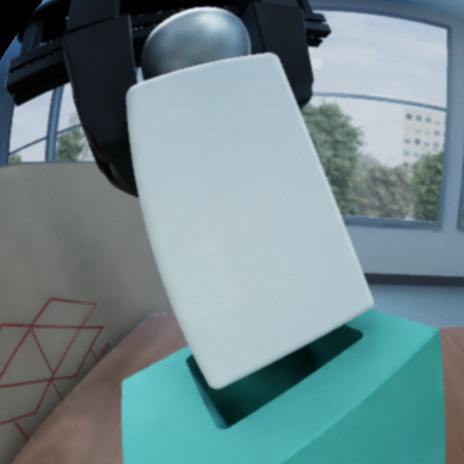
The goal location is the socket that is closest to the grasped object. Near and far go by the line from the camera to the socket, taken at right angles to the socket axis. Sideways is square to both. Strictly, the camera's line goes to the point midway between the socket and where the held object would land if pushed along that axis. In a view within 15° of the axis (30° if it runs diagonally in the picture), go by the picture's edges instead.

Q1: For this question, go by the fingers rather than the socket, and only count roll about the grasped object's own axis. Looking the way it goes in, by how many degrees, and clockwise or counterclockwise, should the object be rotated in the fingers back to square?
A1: It should be rotated 9° counterclockwise back to square.
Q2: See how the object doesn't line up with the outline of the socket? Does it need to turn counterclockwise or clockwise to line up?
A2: counterclockwise
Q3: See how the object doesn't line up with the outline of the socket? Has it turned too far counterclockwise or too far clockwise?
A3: clockwise
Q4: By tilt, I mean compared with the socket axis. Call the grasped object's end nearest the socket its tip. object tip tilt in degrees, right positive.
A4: 2
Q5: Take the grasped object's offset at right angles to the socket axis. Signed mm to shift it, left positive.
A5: 5.6 mm
